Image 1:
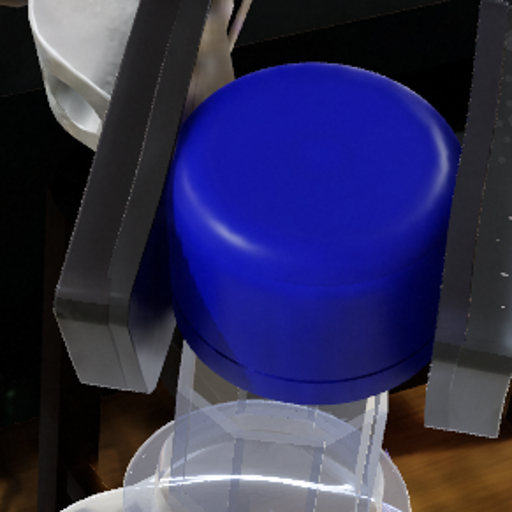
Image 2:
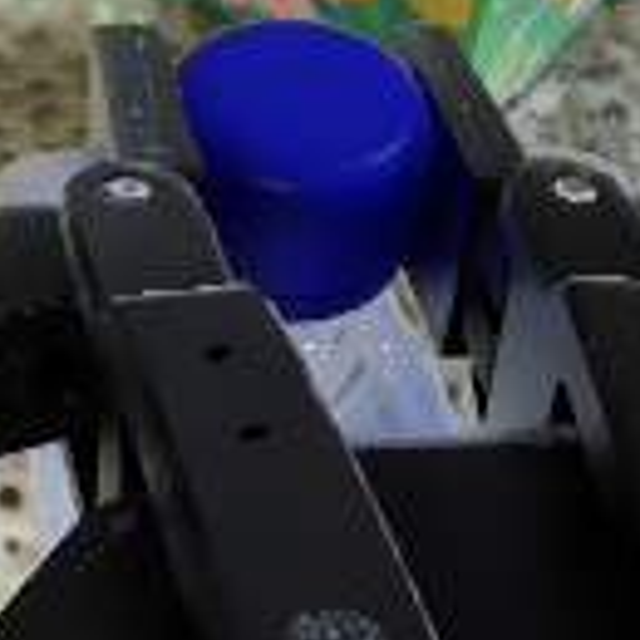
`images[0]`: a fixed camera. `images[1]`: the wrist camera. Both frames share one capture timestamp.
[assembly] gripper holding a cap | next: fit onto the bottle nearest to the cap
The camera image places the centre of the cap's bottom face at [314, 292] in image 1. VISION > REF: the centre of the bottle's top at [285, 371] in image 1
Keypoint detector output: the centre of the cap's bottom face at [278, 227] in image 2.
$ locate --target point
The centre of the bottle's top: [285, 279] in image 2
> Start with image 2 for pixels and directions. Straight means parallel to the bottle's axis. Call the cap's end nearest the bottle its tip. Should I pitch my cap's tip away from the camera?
Yes.
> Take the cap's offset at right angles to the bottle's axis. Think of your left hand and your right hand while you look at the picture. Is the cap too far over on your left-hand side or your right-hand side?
It's too far over on the left-hand side.
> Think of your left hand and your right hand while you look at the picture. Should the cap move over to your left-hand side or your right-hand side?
It should move over to the right-hand side.
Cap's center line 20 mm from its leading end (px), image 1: [319, 158]
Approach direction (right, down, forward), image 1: [-0.16, 0.75, 0.64]
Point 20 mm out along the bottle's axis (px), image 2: [303, 190]
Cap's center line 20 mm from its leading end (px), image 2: [300, 92]
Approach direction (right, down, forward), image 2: [0.07, 0.54, 0.84]
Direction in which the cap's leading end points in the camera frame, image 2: [0.02, 0.72, 0.69]
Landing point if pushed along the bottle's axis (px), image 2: [269, 277]
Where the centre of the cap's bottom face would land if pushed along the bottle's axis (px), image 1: [301, 377]
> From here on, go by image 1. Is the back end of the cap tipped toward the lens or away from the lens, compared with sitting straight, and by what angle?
Toward the lens, 13°
